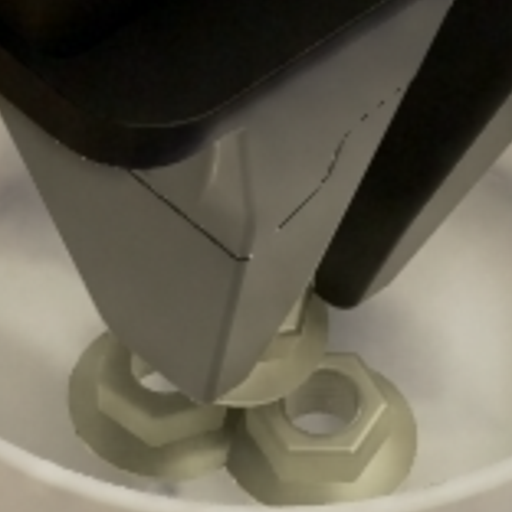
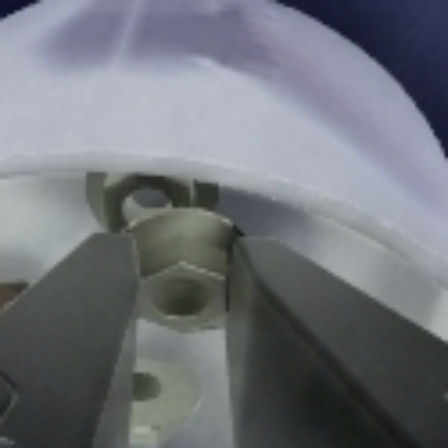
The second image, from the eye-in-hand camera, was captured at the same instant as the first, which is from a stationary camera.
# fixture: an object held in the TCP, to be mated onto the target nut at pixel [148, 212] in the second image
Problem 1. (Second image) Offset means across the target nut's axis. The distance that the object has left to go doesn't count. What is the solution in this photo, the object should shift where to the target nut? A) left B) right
A
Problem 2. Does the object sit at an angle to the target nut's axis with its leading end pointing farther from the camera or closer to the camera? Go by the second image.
closer
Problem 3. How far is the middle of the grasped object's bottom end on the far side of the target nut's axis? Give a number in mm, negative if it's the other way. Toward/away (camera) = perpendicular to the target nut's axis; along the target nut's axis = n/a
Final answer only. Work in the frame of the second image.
2.3
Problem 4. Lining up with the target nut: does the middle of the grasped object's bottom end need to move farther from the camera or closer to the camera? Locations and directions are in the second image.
closer
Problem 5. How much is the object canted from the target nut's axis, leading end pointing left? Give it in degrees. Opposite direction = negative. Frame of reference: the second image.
7
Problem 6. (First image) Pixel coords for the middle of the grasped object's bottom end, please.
[230, 319]
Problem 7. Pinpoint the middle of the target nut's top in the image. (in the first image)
[167, 359]
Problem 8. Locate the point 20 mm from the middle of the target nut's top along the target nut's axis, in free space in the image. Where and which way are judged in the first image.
[170, 200]
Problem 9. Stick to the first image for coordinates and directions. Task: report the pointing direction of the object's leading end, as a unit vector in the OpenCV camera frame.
[-0.31, 0.49, 0.82]
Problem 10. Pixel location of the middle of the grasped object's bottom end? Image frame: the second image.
[179, 259]
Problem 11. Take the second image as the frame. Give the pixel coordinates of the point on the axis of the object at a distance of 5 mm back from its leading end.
[181, 295]
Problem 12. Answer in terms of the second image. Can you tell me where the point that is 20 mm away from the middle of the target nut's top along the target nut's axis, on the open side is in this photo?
[129, 325]
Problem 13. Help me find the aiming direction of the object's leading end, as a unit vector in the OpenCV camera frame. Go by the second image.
[0.00, -0.55, 0.84]
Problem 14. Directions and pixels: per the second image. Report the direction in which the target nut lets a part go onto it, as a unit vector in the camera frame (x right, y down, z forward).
[0.10, -0.34, 0.93]
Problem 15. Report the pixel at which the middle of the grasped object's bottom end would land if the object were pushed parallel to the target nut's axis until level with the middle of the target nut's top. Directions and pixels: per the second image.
[181, 237]
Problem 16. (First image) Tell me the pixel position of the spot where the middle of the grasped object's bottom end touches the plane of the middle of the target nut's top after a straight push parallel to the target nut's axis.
[229, 353]
